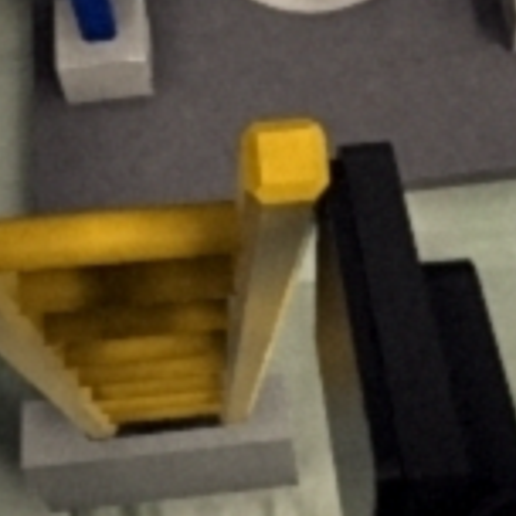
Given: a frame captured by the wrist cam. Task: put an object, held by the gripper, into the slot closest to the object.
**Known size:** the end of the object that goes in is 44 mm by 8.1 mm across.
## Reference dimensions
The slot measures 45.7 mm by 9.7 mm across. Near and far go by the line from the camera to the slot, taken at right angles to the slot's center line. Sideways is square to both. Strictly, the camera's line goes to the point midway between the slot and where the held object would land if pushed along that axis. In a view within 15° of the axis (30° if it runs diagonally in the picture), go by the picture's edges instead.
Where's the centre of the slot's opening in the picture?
(166, 415)

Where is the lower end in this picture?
(167, 416)

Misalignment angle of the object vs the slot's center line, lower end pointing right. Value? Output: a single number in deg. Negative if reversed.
0

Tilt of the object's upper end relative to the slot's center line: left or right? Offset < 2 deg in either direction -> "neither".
neither

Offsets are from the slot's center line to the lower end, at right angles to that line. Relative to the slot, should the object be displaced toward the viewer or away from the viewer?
Away from the viewer

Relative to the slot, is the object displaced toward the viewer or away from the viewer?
Toward the viewer

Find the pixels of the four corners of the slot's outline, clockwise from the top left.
(83, 408), (246, 389), (249, 423), (84, 441)

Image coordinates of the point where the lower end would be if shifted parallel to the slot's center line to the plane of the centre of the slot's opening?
(169, 422)

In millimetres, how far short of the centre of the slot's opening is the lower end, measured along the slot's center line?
Hard to tell from this far: roughly 0 to 36 mm. A closer look would help.

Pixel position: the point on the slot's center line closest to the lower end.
(164, 410)

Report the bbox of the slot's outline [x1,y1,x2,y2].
[83, 389, 249, 441]

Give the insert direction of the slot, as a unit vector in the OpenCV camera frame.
[0.04, 0.53, 0.85]

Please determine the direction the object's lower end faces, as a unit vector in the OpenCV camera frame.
[-0.06, 0.30, 0.95]

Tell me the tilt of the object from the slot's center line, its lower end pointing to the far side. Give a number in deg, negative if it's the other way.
+16

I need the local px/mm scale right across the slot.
3.6
